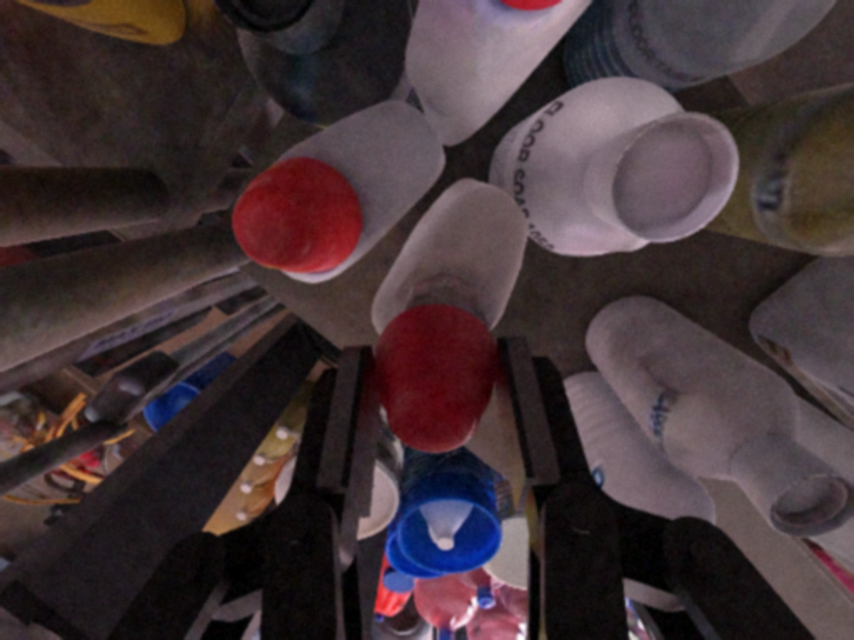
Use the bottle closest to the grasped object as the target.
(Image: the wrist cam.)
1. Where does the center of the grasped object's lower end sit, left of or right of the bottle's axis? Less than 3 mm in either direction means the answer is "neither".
neither
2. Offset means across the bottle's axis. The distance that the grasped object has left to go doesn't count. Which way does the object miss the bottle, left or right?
left
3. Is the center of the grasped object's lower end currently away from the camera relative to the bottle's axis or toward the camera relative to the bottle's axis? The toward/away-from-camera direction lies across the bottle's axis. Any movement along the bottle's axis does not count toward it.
Away
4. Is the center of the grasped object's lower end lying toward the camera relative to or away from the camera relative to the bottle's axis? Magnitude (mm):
Away, 5.2 mm
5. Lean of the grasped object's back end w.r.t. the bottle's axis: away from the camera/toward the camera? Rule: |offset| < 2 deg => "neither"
neither
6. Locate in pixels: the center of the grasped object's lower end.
(436, 360)
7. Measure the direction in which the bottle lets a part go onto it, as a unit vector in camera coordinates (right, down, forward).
[0.05, -0.37, 0.93]
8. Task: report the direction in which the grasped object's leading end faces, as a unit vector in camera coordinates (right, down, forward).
[0.05, -0.37, 0.93]
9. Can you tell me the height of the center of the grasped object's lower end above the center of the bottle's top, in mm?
14.6 mm
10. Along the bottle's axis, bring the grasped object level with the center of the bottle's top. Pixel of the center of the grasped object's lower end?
(437, 339)
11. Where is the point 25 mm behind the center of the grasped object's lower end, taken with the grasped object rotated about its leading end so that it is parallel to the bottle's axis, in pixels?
(432, 412)
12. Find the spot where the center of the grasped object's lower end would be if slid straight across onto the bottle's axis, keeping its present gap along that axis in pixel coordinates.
(442, 344)
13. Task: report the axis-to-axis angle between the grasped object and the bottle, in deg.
0 deg
